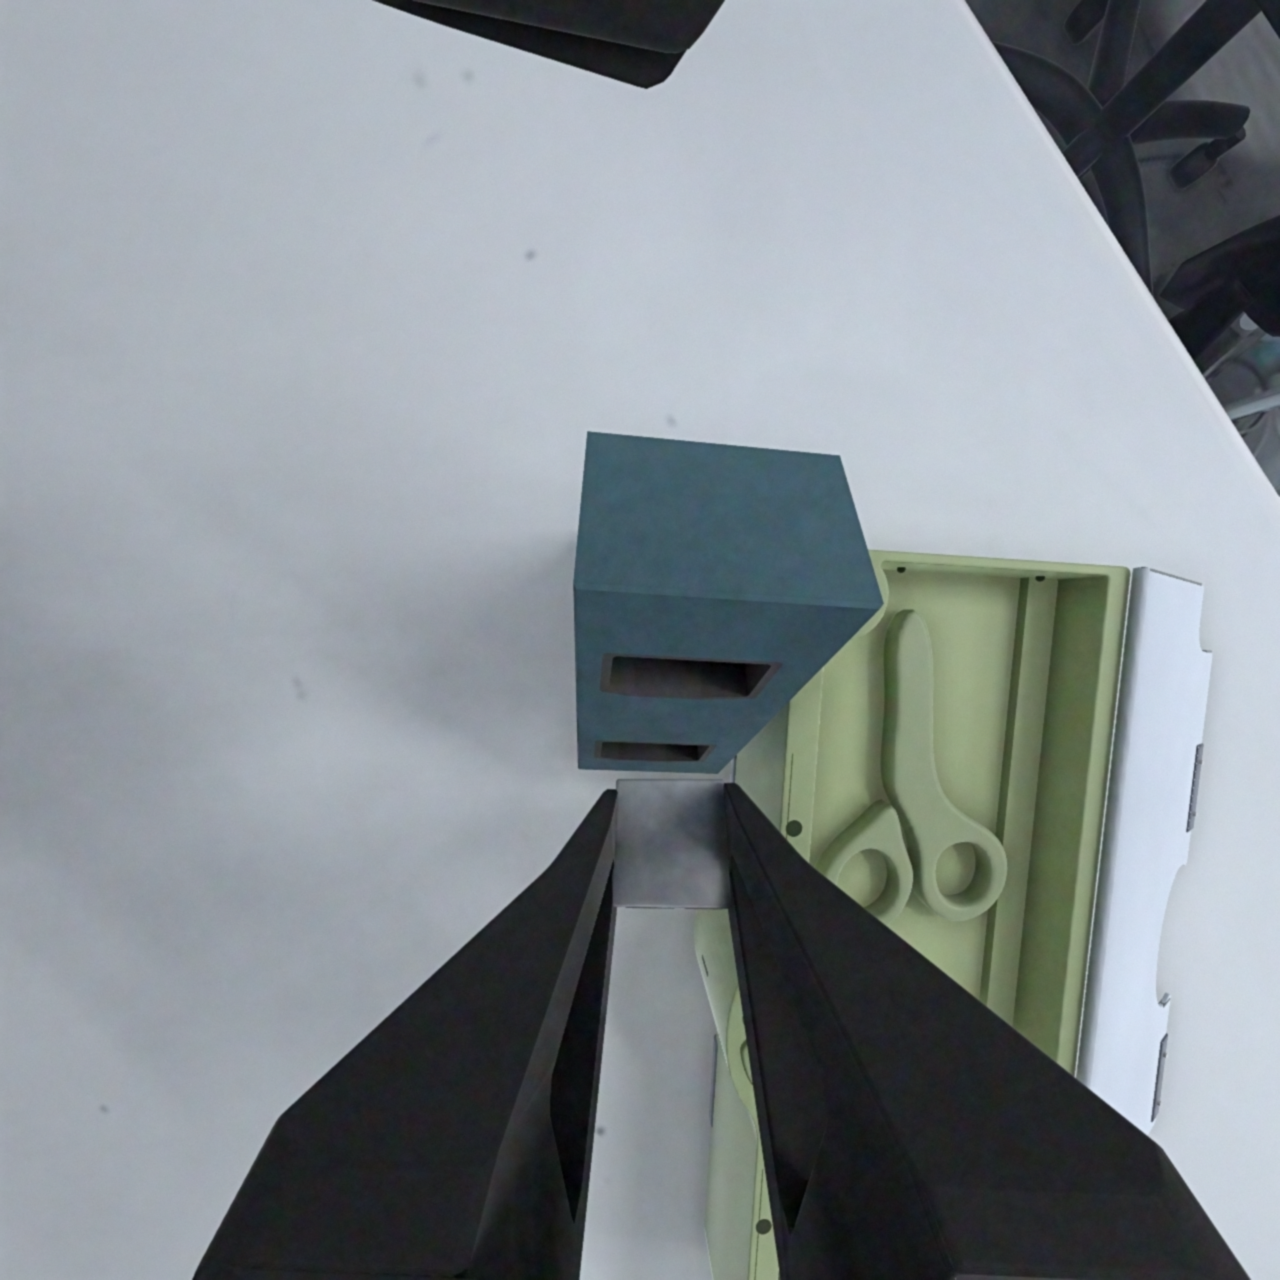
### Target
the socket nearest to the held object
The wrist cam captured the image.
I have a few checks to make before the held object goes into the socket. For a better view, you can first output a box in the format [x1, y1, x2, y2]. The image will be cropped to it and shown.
[530, 600, 830, 900]
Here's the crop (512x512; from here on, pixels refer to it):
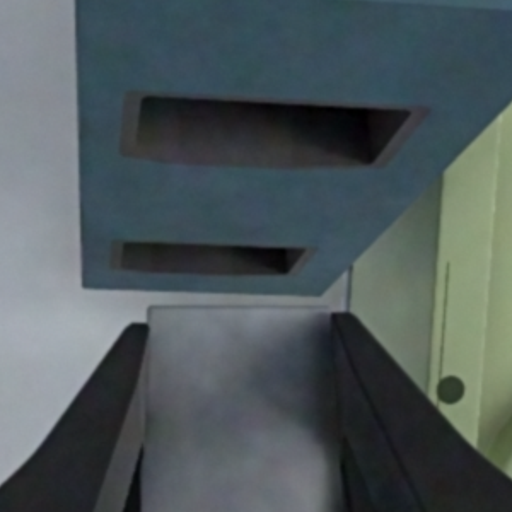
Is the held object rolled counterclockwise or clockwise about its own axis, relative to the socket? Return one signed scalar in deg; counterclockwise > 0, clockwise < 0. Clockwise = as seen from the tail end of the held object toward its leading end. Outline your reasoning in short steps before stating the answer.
Across its leading end, its midline runs from (150, 315) to (327, 315)
Matched to the socket, that would run from (150, 311) to (325, 318)
So it's rolled about 9° counterclockwise
Answer: +9
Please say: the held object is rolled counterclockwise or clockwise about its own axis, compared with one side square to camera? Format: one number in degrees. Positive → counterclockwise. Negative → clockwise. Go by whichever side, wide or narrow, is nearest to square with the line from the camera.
-1
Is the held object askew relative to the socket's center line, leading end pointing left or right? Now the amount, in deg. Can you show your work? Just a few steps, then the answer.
Leading end at (238, 315)
20 mm back along its center line: (241, 476)
If it were straight, that would be at (242, 476)
The difference has a component of 1.4 px left
At about 7.91 px/mm, that's 1.4 / 7.91 = 0.2 mm
Its tail end leans asin(0.2 / 20) = 1° that way, so its leading end points right
Answer: 1 degree right
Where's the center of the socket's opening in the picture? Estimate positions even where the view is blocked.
(209, 260)
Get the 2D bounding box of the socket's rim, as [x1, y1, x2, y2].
[119, 241, 307, 276]
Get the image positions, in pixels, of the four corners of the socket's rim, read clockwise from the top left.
(123, 241), (307, 248), (285, 276), (119, 271)
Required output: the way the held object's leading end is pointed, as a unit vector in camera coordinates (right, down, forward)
[0.01, -0.87, 0.50]
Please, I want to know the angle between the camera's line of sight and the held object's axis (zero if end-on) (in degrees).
77
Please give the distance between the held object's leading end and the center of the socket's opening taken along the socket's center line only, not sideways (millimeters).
8.0
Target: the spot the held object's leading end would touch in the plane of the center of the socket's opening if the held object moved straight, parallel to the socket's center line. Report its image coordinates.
(237, 258)
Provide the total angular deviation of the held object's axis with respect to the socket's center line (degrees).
1
